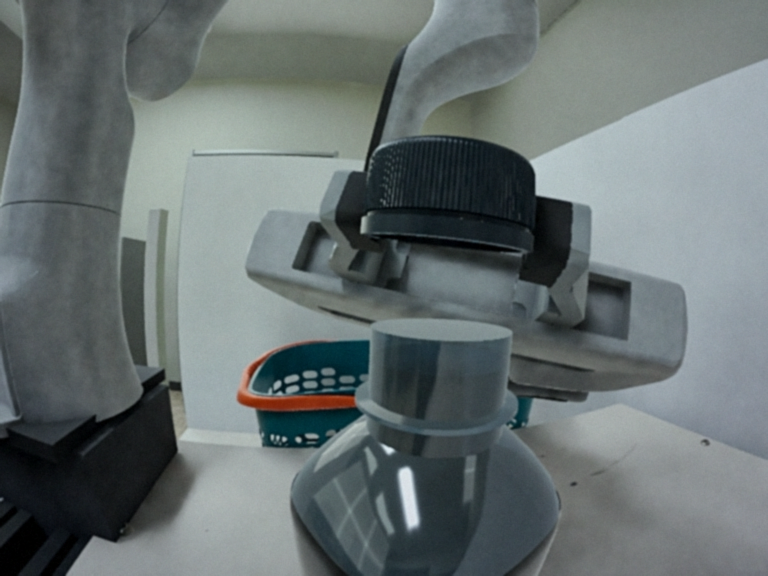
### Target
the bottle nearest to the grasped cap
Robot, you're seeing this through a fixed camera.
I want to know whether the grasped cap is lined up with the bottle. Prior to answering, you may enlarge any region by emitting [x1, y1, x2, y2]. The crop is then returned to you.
[350, 100, 620, 370]
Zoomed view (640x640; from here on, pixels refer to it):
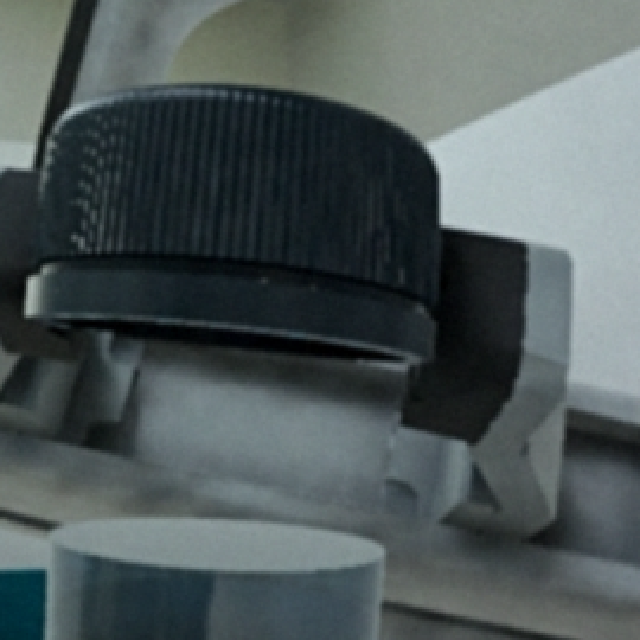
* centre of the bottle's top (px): (217, 539)
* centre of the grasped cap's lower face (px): (228, 341)
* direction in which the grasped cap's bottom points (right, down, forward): [-0.10, 0.99, 0.11]
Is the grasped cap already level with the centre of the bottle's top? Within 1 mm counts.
no
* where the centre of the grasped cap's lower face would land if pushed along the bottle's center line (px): (220, 540)
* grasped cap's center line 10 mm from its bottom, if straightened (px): (230, 239)
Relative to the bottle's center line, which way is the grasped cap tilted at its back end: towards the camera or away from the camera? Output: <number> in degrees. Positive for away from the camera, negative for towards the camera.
-4
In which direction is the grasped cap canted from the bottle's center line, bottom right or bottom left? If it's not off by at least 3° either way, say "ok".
left
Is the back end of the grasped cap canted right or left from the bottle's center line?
right
